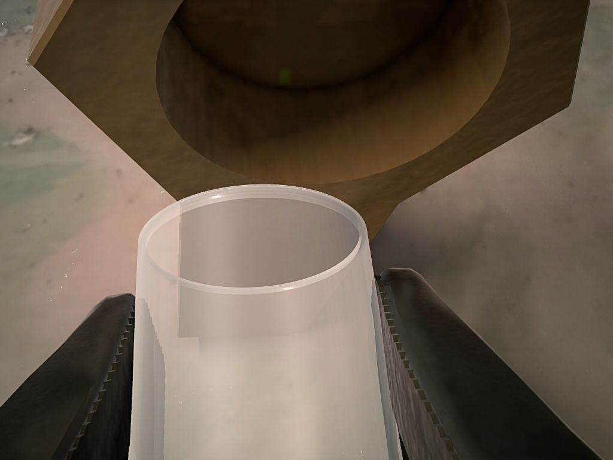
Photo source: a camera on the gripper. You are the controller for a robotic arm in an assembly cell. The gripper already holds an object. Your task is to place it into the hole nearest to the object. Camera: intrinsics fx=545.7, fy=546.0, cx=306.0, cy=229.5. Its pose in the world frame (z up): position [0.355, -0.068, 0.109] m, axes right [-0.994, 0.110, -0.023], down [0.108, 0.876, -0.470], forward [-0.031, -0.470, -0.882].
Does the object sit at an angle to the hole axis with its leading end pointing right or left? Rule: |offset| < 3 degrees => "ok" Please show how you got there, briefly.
Leading end at (255, 245)
20 mm back along its center line: (265, 429)
If it were straight, that would be at (268, 429)
The difference has a component of 3.1 px left
At about 10.35 px/mm, that's 3.1 / 10.35 = 0.3 mm
Its tail end leans asin(0.3 / 20) = 1° that way, so its leading end points right
=> ok
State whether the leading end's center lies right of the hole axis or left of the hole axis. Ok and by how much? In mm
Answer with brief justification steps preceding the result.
Leading end at (255, 245), hole at (333, 89)
Gap along the axis ≈ 5.9 mm
Pushed straight in, it lands at (252, 201)
Its miss has a component of 92.5 px left
Scale that way ≈ 9.53 px/mm
Offset = 92.5 / 9.53 = 9.7 mm
=> left, 9.7 mm
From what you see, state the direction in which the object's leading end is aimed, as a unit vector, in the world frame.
[-0.02, -1.00, -0.01]
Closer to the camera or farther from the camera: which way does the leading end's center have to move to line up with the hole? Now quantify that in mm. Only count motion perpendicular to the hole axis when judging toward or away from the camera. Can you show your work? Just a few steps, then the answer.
Leading end at (255, 245), hole at (333, 89)
Gap along the axis ≈ 5.9 mm
Pushed straight in, it lands at (252, 201)
Its miss has a component of 101.2 px farther from the camera
Scale that way ≈ 5.69 px/mm
Offset = 101.2 / 5.69 = 17.8 mm
=> closer, 17.8 mm
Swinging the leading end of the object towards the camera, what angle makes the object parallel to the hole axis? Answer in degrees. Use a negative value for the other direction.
0
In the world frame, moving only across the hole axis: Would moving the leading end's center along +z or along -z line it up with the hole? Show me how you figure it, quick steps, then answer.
Move right ≈ 9.7 mm, along [-1.00, 0.00, 0.01]
Move farther from the camera ≈ -17.8 mm, along [-0.01, 0.00, -1.00]
z: 9.7 × 0.01 + -17.8 × -1.0 = 17.9 mm
=> +z
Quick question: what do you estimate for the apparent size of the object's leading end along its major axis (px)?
228 px
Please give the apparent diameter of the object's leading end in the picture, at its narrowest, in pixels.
106 px
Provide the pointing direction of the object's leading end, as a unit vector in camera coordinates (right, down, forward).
[-0.09, -0.87, 0.48]
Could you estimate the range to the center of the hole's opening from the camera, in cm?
5.1 cm
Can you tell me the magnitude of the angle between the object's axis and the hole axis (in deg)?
1 degree
